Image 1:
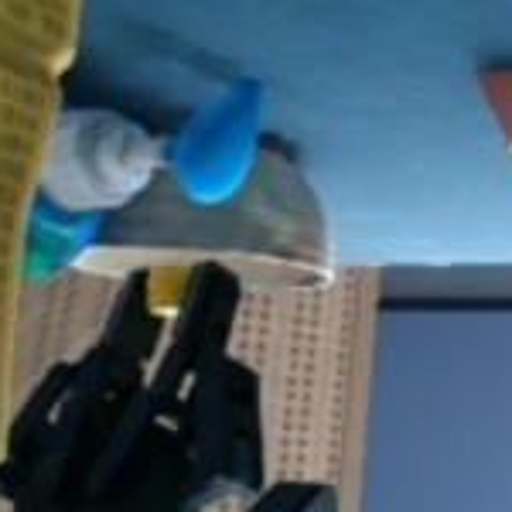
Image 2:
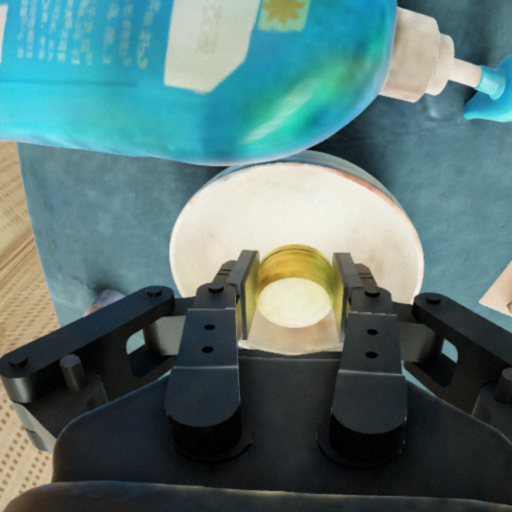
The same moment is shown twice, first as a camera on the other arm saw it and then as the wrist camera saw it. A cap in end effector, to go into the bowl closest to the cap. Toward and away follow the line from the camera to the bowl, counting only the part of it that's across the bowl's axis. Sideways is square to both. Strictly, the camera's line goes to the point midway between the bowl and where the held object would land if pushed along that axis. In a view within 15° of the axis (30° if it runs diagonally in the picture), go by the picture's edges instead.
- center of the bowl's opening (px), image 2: (293, 283)
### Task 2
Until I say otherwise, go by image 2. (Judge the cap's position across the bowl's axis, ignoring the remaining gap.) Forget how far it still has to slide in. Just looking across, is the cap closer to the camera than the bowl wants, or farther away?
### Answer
closer
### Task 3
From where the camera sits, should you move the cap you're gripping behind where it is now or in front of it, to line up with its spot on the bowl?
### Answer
Behind
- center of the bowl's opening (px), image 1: (199, 270)
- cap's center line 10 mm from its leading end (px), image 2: (295, 289)
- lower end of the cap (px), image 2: (295, 273)
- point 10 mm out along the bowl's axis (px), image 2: (291, 299)
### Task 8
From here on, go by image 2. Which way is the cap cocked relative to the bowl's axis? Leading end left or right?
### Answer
left
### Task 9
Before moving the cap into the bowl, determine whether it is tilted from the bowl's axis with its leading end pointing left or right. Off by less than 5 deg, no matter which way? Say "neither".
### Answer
neither
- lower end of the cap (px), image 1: (188, 271)
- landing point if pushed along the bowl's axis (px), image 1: (188, 267)
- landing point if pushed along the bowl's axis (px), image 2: (295, 271)
